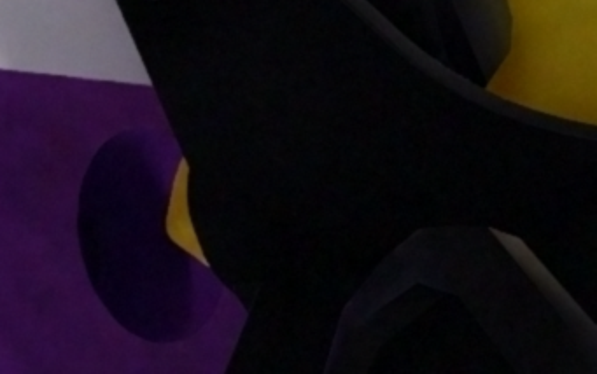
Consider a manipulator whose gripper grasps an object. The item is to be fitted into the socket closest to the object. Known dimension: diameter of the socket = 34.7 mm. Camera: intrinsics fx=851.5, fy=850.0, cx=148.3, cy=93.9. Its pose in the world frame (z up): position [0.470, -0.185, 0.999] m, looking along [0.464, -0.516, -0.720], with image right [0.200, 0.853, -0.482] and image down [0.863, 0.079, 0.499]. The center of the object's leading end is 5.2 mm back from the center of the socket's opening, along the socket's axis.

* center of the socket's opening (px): (159, 232)
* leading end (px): (168, 231)
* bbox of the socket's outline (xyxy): [78, 128, 227, 342]
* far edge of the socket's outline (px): (224, 218)
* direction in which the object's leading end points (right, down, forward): [-0.86, 0.40, 0.32]
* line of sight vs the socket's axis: 47 deg
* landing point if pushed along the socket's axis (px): (144, 237)
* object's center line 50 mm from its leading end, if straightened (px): (483, 165)
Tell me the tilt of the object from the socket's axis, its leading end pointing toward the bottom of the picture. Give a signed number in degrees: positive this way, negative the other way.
9
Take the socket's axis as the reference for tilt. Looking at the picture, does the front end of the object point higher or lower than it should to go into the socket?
lower
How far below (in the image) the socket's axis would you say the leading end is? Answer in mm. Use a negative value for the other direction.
0.3
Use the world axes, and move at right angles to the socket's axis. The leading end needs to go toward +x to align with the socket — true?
yes
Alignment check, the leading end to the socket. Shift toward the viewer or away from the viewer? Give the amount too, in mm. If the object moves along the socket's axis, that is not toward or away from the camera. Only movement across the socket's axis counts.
away, 3.5 mm
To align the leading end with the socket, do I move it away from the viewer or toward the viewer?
away
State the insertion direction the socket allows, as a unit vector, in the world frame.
[0.39, -0.92, 0.00]
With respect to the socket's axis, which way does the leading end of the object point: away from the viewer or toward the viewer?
toward
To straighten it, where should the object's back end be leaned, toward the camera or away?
It should be leaned toward the camera.
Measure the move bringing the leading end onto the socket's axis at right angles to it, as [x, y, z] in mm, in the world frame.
[1.4, 0.6, -3.2]
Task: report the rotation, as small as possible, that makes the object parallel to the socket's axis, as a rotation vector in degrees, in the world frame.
[21, 9, 2]
